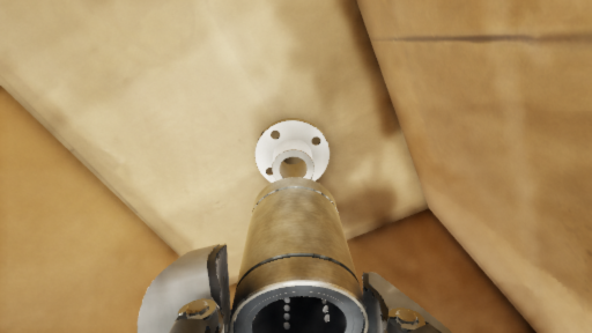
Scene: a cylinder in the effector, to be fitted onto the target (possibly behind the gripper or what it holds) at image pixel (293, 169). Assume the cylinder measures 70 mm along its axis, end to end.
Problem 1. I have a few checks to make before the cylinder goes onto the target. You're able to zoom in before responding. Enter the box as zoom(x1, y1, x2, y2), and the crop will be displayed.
zoom(180, 23, 490, 333)
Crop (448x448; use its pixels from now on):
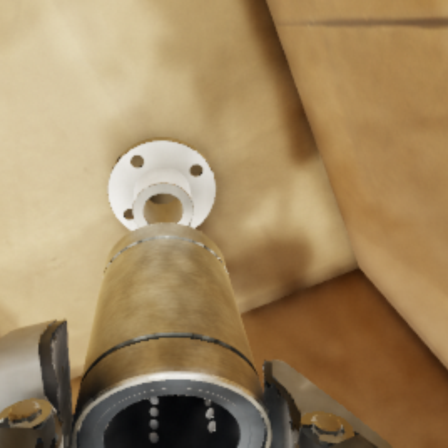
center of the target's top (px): [163, 211]
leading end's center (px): [164, 274]
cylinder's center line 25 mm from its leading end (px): [166, 317]
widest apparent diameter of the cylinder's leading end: 121 px
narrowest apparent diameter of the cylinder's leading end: 98 px
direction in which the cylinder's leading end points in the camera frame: [-0.03, -0.45, 0.89]
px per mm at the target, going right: 2.2
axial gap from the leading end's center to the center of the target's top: 24 mm
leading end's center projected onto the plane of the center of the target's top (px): [163, 244]

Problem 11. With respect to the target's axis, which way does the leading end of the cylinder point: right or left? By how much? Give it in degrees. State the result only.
0°

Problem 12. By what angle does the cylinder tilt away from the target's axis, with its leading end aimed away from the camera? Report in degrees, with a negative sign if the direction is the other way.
0

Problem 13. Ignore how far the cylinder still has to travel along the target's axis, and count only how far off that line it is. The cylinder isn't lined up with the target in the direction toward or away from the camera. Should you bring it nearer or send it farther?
Nearer

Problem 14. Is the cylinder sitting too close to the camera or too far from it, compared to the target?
Too far
